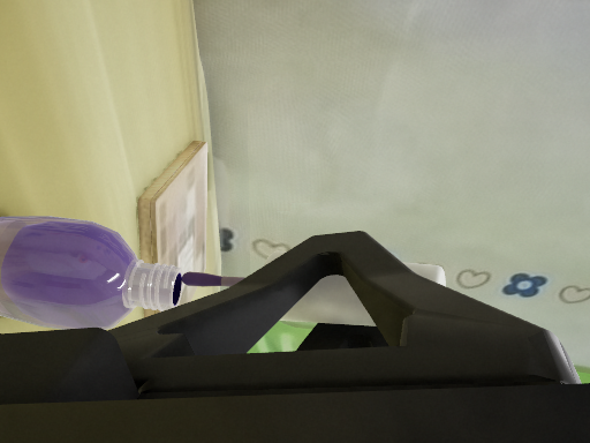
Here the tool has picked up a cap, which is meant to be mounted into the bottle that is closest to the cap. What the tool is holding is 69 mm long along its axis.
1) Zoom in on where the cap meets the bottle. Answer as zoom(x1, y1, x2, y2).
zoom(140, 200, 260, 320)
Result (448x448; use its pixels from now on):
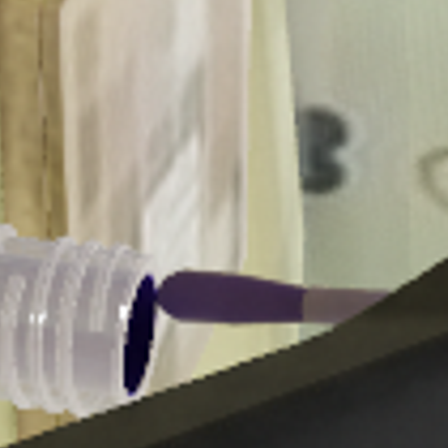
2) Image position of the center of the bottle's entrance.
[141, 334]
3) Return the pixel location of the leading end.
[168, 294]
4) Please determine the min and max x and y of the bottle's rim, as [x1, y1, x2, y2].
[123, 274, 158, 394]
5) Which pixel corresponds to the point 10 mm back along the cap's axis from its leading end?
[282, 302]
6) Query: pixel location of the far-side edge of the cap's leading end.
[183, 296]
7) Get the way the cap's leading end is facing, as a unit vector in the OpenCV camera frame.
[-0.91, -0.02, 0.41]
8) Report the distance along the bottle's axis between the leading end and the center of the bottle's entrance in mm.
2.0 mm
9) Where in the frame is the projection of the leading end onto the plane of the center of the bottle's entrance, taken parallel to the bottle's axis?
[141, 290]
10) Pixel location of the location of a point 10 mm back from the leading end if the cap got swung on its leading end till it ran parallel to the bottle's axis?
[301, 311]
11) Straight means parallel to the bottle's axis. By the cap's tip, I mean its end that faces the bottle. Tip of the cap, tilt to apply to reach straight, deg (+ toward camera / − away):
22.3°
